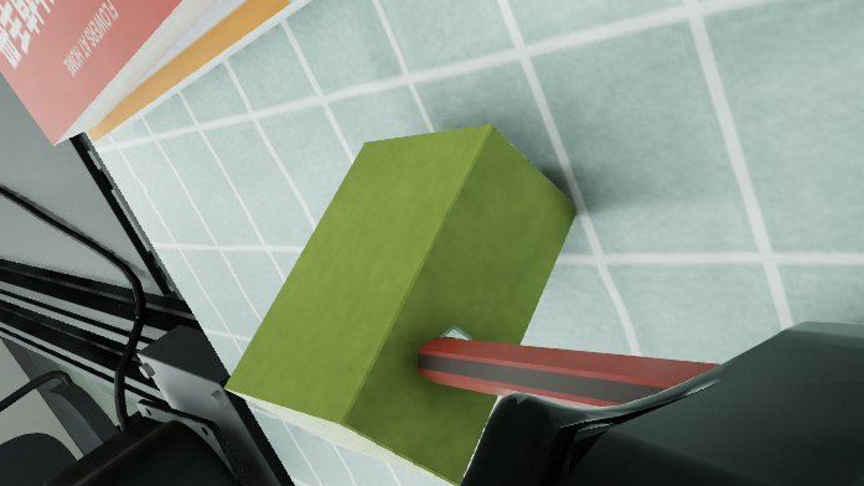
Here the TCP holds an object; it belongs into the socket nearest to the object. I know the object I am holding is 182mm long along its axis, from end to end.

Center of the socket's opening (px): [453, 352]
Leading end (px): [435, 359]
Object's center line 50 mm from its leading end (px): [611, 386]
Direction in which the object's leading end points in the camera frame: [-0.54, 0.08, 0.84]
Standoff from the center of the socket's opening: 3.5 mm
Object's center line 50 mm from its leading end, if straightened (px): [668, 401]
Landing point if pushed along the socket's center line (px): [423, 357]

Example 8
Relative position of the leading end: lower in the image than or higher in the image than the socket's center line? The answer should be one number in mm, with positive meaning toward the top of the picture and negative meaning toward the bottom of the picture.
-1.8

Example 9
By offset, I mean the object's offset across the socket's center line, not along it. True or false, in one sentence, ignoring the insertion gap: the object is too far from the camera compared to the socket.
False, it is not too far from the camera.

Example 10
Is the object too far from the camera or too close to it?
Too close to the camera, by 6.5 mm.

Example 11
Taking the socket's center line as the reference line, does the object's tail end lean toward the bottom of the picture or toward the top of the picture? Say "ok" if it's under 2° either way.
ok

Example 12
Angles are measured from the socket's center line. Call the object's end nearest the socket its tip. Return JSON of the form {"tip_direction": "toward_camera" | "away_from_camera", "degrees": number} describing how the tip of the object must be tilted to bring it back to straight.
{"tip_direction": "toward_camera", "degrees": 12}

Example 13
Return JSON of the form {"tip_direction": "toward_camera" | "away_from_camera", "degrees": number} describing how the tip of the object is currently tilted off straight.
{"tip_direction": "away_from_camera", "degrees": 12}
